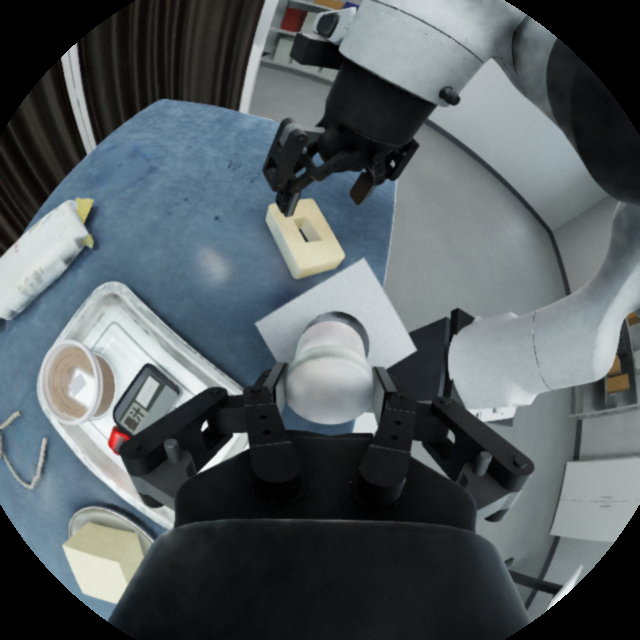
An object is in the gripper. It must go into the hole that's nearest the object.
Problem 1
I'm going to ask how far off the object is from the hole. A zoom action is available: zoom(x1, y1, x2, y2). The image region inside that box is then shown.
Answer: zoom(270, 280, 420, 430)
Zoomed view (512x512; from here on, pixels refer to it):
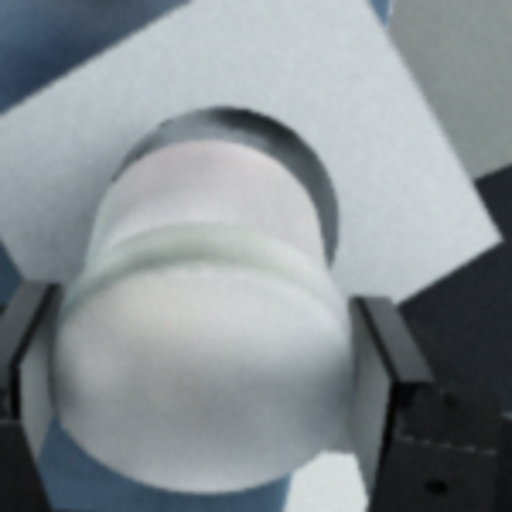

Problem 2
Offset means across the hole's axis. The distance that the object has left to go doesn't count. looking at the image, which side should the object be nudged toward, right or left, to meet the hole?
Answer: right

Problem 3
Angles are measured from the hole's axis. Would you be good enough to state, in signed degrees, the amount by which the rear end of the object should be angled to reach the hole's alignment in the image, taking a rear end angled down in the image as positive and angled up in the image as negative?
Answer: -24°

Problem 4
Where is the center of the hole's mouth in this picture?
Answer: (221, 225)

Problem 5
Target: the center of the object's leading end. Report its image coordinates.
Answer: (207, 235)

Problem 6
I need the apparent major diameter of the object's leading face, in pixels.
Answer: 218

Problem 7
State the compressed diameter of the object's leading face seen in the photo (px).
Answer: 183

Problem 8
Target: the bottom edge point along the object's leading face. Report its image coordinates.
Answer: (207, 321)

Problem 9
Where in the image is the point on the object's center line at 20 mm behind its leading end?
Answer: (205, 291)

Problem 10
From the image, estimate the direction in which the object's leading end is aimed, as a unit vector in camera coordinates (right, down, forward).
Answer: [0.05, -0.44, 0.90]

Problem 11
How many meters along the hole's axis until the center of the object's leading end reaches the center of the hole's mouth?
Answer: Hard to tell when looking along the axis: roughly 0.000 to 0.015 m. A side view would settle it.

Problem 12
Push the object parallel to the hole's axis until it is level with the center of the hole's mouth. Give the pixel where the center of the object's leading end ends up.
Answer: (208, 228)

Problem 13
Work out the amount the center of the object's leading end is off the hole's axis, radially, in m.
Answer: 0.003
